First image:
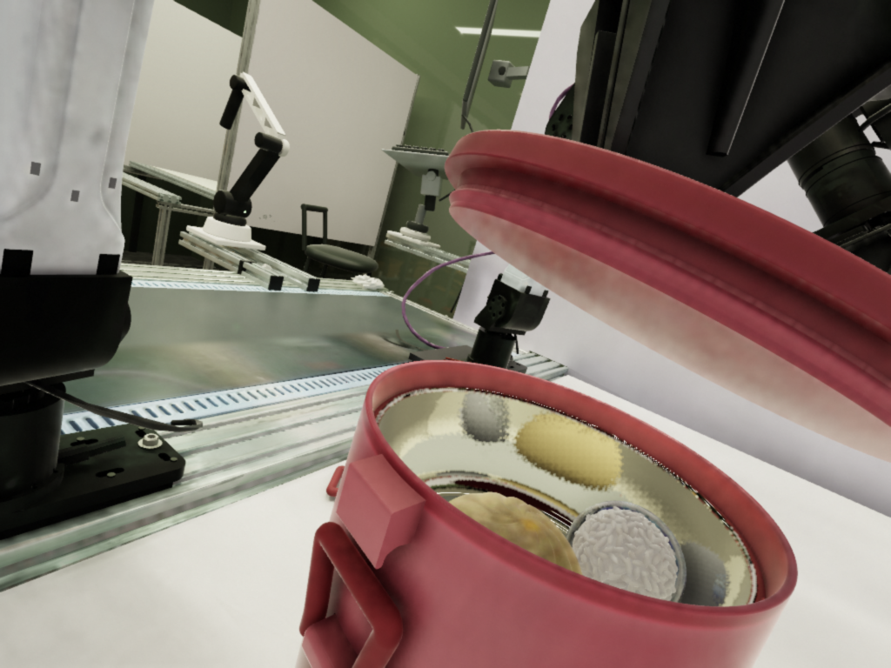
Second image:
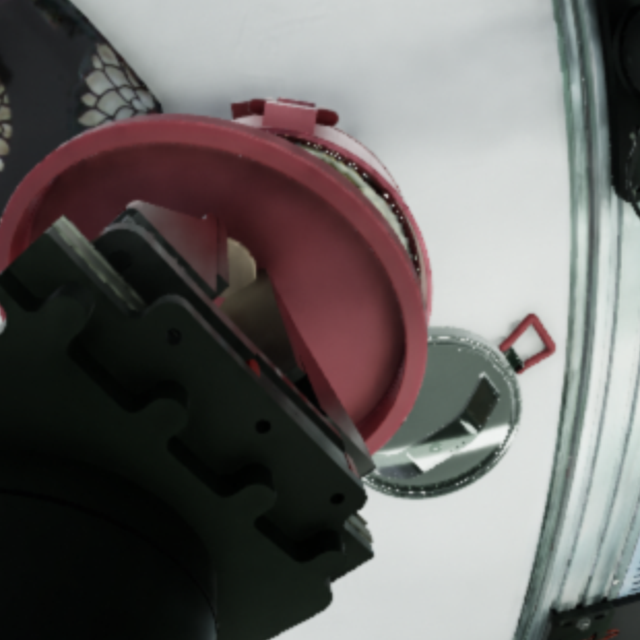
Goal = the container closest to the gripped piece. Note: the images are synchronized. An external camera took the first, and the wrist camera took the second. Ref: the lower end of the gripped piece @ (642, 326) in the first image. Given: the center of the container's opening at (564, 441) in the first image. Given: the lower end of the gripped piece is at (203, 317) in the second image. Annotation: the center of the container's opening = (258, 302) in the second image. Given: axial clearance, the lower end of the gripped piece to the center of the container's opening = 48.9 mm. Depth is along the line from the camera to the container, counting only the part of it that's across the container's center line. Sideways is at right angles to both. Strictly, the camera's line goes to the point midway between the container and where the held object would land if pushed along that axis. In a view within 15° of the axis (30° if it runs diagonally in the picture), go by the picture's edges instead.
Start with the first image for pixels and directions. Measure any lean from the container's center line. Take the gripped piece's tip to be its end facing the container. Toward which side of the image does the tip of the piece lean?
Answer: Left
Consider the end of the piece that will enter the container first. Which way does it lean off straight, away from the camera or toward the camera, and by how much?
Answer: Toward the camera, 11°
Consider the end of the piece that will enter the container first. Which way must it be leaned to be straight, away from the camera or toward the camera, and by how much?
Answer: Away from the camera, 11°
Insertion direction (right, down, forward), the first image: [-0.29, 0.93, 0.24]
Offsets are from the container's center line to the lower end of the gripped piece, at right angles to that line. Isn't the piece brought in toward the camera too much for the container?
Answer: Yes
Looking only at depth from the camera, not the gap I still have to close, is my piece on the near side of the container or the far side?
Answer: It's on the near side.
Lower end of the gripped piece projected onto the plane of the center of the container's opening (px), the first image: (583, 469)
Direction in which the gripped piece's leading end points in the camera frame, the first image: [-0.51, 0.85, 0.12]
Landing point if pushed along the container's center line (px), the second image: (226, 272)
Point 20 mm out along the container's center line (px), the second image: (253, 321)
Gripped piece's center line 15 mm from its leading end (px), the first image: (671, 282)
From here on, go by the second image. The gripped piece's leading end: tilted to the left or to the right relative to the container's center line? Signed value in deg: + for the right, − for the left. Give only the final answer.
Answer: 2
